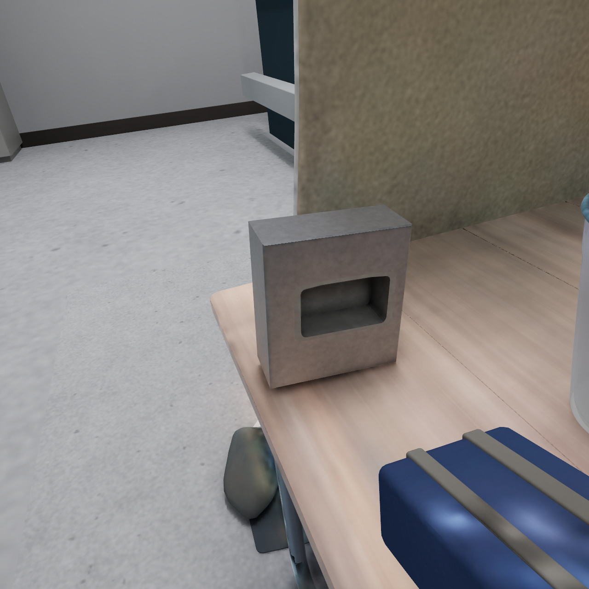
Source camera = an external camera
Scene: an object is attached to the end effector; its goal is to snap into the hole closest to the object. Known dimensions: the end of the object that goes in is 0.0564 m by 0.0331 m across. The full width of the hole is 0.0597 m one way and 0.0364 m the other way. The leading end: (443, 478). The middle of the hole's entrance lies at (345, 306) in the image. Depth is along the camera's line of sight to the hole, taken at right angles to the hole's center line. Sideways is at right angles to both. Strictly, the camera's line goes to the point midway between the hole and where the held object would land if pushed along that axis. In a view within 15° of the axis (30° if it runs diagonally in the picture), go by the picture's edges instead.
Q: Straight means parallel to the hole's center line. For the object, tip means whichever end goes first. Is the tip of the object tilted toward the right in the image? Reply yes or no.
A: no
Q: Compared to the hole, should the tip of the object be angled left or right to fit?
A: Right.
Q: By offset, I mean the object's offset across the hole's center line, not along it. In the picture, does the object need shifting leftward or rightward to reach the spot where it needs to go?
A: It needs shifting rightward.
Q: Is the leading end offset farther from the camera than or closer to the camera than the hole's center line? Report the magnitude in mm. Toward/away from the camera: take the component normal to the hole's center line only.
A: Closer, 18 mm
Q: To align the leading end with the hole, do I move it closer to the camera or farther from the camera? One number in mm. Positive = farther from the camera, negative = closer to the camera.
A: +18
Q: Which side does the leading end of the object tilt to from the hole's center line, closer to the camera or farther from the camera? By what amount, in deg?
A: Farther, 11°
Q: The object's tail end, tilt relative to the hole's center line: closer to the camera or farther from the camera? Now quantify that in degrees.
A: Closer, 11°
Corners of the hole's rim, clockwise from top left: (300, 288), (390, 273), (385, 322), (301, 338)
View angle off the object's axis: 50°
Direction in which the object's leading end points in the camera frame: [-0.36, -0.21, 0.91]
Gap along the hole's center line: 139 mm
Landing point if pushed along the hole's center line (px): (317, 298)
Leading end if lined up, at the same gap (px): (483, 482)
